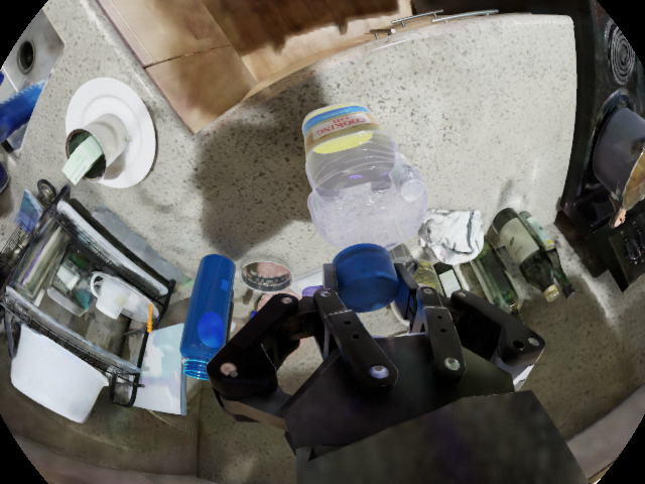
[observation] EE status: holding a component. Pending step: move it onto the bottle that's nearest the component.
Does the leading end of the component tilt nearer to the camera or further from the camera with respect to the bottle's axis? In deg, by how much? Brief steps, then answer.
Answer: If it were straight, the component would be seen about 52° from end-on
It's seen about 51° from end-on
Its tail end leans 52 - 51 = 1° nearer to the camera, so its leading end points further from the camera
Final answer: further, 1°
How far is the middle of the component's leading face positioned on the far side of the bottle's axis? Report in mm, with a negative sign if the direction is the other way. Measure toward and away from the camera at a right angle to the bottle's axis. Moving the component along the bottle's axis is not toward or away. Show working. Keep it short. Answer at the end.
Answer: Leading end at (361, 263), bottle at (388, 257)
Gap along the axis ≈ 7.0 mm
Pushed straight on, it lands at (359, 255)
Its miss has a component of 8.8 px nearer to the camera
Scale that way ≈ 0.88 px/mm
Offset = 8.8 / 0.88 = 10.0 mm
Final answer: -10.0
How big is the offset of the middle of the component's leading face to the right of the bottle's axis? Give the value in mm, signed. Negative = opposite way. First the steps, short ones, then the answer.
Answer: Leading end at (361, 263), bottle at (388, 257)
Gap along the axis ≈ 7.0 mm
Pushed straight on, it lands at (359, 255)
Its miss has a component of 27.6 px to the left
Scale that way ≈ 1.4 px/mm
Offset = 27.6 / 1.4 = 19.7 mm
Final answer: -19.7
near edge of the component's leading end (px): (354, 243)
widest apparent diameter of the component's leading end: 61 px
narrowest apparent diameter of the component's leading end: 38 px
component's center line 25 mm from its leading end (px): (367, 294)
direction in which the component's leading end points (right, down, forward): [-0.05, -0.71, 0.70]
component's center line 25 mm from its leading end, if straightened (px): (367, 294)
